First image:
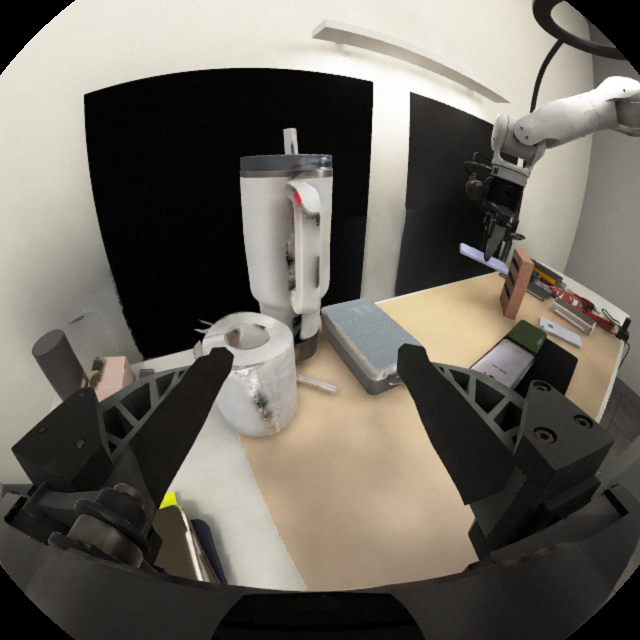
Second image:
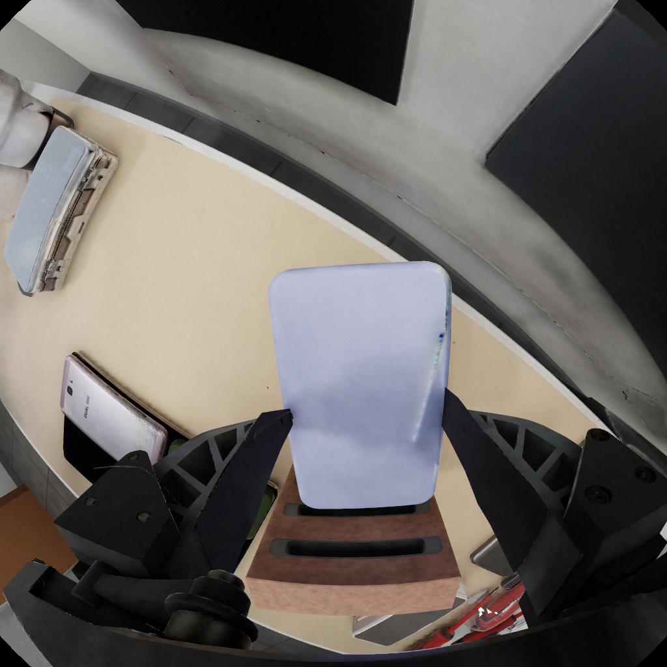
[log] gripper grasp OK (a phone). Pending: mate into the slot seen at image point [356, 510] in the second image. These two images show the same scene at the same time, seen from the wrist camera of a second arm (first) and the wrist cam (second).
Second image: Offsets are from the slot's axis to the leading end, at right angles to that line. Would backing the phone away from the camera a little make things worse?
No
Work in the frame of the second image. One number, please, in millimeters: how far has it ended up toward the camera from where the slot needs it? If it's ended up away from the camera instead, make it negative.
+13 mm
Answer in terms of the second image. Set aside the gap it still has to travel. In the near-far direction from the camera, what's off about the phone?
It's too near the camera.
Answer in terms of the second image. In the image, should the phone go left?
Yes
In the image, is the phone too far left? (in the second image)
No
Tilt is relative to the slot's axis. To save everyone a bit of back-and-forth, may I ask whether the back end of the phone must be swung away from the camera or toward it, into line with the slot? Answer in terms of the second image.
Away
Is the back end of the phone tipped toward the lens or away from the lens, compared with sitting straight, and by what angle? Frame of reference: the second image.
Toward the lens, 10°
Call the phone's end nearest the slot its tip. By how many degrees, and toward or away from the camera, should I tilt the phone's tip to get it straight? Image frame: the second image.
10 degrees, toward the camera.
